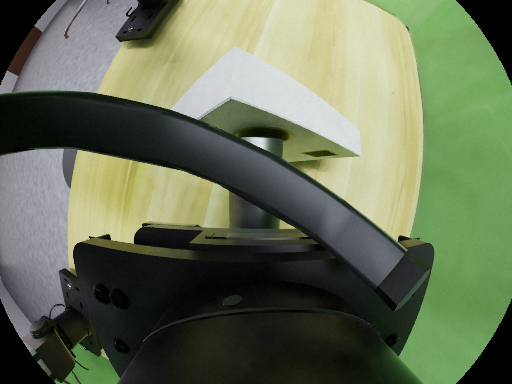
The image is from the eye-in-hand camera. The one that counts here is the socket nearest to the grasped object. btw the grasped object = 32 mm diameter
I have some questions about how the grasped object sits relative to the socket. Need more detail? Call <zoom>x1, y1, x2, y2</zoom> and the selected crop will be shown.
<zoom>190, 90, 360, 260</zoom>
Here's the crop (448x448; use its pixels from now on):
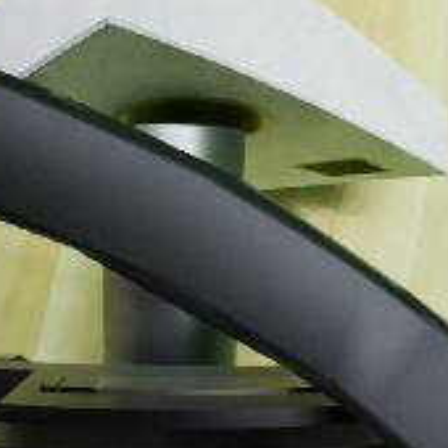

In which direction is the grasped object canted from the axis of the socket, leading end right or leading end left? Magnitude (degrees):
Right, 0.2 deg

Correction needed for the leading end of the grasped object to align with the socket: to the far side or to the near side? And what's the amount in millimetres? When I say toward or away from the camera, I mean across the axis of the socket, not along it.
Unclear from this view: probably between 2.0 mm to the far side and 12.0 mm to the far side. A closer look or another angle would help.

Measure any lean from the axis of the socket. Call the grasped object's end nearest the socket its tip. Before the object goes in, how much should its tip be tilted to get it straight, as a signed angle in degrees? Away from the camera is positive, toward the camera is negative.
+7.5°

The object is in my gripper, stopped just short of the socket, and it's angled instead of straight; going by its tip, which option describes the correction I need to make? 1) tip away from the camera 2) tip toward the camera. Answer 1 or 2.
1

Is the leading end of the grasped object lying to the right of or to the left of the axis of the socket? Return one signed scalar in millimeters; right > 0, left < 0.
-4.3

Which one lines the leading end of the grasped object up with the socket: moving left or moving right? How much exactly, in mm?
Right, 4.3 mm
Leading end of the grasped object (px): (174, 131)
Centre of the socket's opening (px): (193, 122)
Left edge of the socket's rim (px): (123, 121)
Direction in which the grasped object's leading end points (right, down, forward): [0.03, -0.99, -0.15]
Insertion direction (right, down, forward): [0.02, -1.00, -0.02]
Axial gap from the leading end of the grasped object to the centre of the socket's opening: 3.2 mm
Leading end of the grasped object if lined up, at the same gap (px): (193, 135)
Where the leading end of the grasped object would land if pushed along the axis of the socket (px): (175, 118)
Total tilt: 7.5 deg
